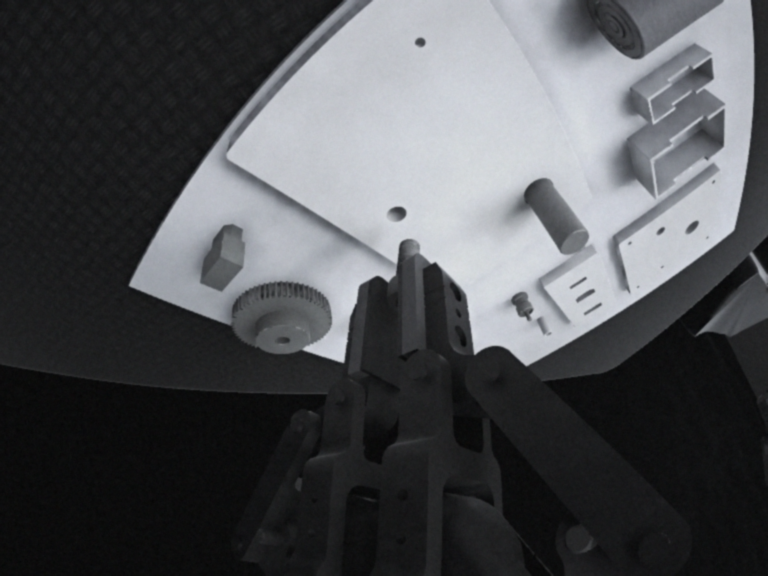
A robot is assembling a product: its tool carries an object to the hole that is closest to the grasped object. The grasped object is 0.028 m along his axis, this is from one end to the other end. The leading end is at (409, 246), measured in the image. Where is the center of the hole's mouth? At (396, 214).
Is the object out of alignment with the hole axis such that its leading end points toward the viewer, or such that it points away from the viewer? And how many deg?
Away, 8 degrees

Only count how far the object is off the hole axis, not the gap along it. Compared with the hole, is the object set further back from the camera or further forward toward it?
Further forward

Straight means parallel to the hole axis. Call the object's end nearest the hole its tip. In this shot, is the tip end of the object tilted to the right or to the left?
It's tilted to the right.

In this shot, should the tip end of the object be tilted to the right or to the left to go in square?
It should be tilted to the left.
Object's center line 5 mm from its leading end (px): (408, 255)
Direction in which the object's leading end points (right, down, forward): [0.11, -0.76, 0.64]
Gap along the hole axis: 25.3 mm
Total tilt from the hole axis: 18 degrees
